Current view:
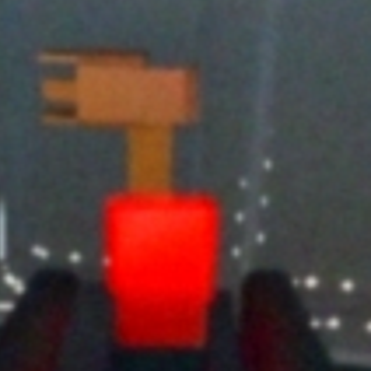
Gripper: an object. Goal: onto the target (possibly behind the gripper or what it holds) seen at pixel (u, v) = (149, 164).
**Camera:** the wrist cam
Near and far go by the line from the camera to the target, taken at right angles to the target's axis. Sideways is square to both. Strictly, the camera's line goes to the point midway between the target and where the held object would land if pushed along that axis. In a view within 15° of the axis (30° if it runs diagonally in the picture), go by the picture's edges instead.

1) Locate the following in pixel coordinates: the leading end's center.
(161, 260)
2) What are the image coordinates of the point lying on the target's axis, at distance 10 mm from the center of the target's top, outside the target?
(134, 194)
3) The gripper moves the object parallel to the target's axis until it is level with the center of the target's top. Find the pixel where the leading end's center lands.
(192, 166)
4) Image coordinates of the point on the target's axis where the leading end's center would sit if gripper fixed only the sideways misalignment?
(104, 257)
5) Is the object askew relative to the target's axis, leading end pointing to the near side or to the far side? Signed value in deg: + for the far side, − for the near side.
4
